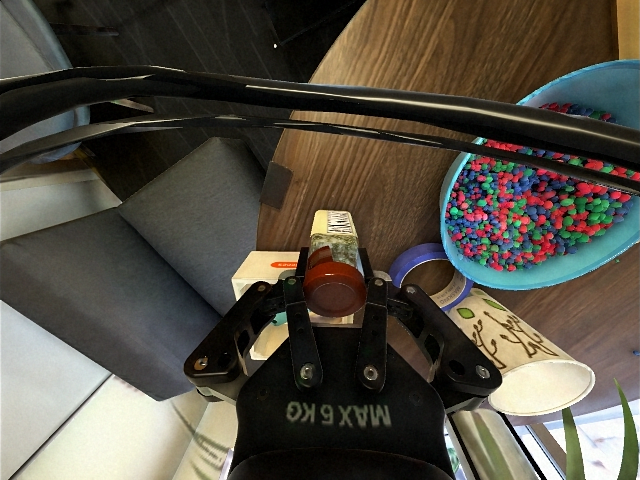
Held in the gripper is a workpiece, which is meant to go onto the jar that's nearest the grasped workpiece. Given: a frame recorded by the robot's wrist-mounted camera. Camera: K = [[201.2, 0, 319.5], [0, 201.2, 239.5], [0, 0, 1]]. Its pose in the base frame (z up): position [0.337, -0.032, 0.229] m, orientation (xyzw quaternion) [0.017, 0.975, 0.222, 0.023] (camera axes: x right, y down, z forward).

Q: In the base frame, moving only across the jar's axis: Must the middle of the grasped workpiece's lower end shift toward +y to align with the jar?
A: no
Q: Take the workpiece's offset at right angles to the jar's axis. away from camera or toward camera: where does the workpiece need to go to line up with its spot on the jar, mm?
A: toward camera, 1.8 mm
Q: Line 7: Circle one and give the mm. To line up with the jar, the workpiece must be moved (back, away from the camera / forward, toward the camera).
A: Forward, toward the camera, 1.8 mm
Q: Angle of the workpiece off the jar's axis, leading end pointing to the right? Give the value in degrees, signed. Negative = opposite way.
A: +0.6
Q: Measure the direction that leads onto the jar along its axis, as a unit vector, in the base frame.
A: [0.00, 0.00, -1.00]
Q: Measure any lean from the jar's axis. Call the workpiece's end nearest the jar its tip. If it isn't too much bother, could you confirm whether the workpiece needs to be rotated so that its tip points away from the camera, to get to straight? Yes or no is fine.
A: Yes
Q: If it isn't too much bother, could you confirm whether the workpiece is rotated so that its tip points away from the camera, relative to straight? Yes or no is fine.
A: No
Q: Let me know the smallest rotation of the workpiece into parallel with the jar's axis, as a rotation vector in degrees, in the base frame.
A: [8, 0, 0]
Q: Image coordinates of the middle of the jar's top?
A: (333, 276)
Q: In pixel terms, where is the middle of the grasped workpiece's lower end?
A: (333, 285)
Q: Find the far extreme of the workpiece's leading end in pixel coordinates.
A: (334, 305)
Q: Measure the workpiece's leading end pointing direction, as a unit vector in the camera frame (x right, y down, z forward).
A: [0.04, -0.55, 0.83]
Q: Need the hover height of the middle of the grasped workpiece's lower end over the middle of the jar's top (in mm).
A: 8.3 mm
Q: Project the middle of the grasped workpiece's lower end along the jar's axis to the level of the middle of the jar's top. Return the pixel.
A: (333, 278)
